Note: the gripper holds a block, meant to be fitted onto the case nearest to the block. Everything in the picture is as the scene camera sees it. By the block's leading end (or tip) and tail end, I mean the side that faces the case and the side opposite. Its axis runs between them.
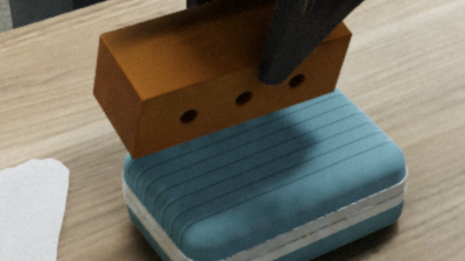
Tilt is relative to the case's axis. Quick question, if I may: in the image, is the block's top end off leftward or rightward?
It is off 10.2° rightward.
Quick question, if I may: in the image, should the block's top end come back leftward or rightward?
It should come back 10.2° leftward.
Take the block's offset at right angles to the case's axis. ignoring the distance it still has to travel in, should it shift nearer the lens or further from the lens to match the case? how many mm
nearer the lens, 7 mm
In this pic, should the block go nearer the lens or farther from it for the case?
Nearer
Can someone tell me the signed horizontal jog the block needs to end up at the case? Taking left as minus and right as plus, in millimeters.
+21 mm
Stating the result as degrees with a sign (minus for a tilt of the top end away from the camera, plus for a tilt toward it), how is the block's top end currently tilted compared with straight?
+11.3°
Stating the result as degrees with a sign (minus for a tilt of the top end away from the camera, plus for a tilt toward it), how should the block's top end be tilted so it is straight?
-11.3°
